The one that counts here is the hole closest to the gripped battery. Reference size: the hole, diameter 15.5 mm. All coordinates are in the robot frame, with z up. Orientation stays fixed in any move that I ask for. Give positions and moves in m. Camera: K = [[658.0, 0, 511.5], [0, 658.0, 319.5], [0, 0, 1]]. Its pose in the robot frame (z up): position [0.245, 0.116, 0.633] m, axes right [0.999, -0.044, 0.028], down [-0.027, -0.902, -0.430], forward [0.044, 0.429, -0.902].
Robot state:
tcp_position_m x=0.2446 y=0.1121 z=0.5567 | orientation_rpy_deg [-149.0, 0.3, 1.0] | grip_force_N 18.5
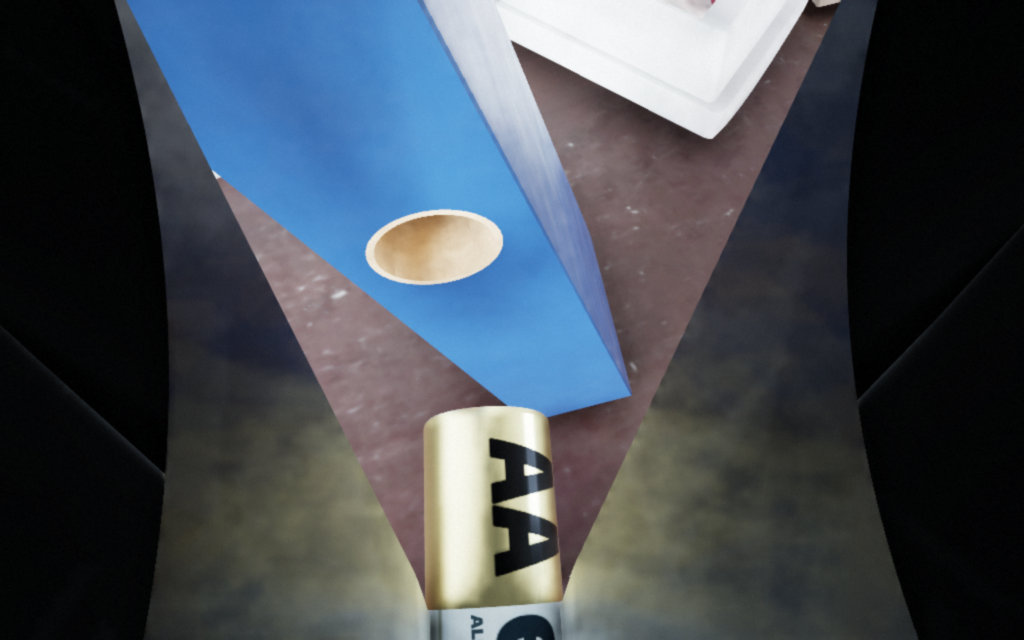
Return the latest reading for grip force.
18.5 N

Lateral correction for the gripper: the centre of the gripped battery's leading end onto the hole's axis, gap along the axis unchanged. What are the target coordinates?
x=0.2417 y=0.1117 z=0.5551
